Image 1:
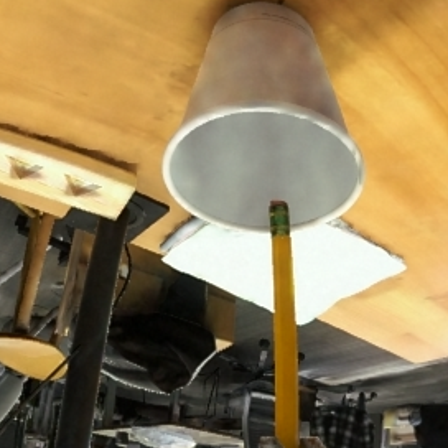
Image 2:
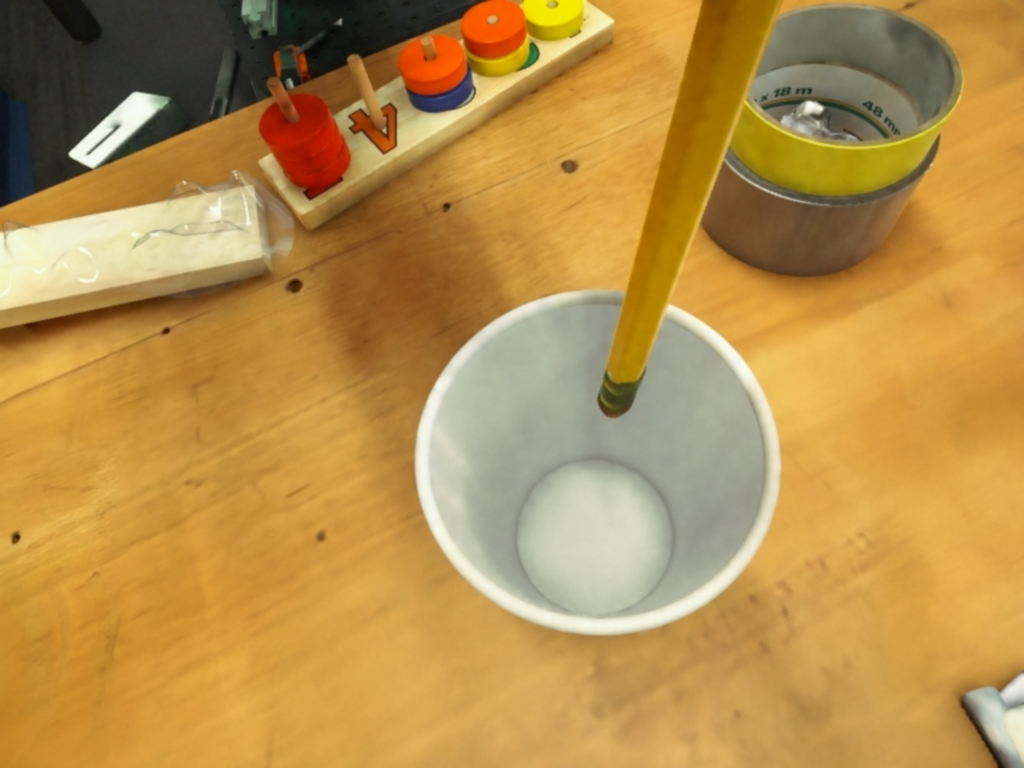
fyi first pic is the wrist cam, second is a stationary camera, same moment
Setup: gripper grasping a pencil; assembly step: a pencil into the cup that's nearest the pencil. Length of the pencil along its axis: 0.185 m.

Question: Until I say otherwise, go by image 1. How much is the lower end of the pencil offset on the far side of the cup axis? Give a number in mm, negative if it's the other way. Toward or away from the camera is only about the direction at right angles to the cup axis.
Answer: 3.4
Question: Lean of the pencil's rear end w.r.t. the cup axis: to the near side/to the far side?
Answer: far side
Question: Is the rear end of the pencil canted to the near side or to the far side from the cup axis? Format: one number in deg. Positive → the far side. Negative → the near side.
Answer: 6
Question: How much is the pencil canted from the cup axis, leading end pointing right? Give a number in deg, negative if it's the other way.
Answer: -4
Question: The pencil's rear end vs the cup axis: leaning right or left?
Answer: right
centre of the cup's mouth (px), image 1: (263, 180)
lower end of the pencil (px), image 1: (278, 200)
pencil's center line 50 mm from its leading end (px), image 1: (284, 310)
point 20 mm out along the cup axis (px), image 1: (262, 218)
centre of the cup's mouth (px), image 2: (590, 439)
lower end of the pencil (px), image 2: (614, 406)
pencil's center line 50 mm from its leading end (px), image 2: (656, 277)
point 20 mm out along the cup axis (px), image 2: (590, 406)
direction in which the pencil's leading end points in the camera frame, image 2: [0.00, 0.46, 0.89]
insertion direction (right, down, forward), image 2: [0.12, 0.44, 0.89]
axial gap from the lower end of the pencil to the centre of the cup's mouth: 8.2 mm
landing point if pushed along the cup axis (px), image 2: (613, 420)
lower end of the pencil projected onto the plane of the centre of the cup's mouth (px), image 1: (278, 186)
